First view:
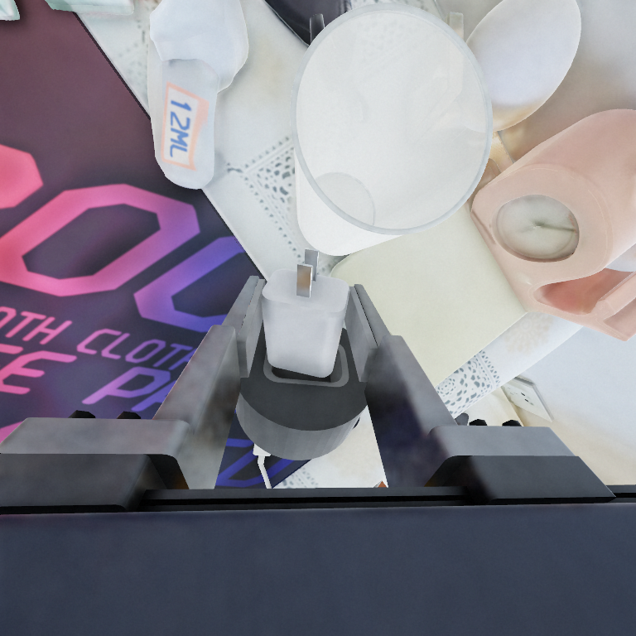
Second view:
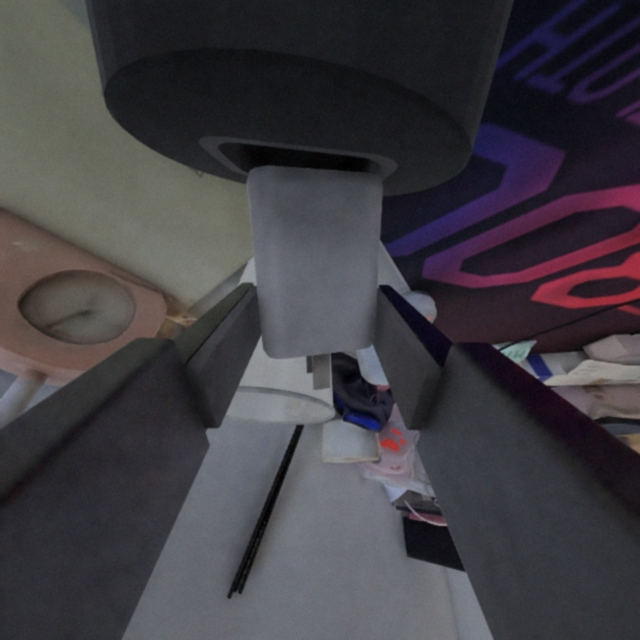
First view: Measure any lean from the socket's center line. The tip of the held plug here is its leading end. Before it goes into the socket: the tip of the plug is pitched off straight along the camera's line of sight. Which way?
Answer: Away from the lens
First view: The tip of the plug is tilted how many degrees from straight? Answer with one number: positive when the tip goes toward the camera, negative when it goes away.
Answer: -6°
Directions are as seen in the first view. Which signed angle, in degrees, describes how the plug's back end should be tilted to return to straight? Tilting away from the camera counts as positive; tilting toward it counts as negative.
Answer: +6°
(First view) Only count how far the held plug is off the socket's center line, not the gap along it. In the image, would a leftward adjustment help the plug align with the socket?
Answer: No
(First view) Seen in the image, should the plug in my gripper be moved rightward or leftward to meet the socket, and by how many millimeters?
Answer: Rightward, 3.2 mm
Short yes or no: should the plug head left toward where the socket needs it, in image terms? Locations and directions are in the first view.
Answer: No
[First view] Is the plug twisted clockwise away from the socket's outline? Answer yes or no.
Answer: Yes
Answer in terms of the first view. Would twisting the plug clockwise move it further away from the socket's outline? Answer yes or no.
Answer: Yes
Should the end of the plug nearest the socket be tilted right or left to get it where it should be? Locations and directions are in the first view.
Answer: left
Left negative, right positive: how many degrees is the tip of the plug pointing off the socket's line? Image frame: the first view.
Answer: 5°
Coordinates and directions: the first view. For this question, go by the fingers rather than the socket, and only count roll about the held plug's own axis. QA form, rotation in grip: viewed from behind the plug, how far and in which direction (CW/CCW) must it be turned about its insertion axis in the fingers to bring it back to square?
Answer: 14° CCW
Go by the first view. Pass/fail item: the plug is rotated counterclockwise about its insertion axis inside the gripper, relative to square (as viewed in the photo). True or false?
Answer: False
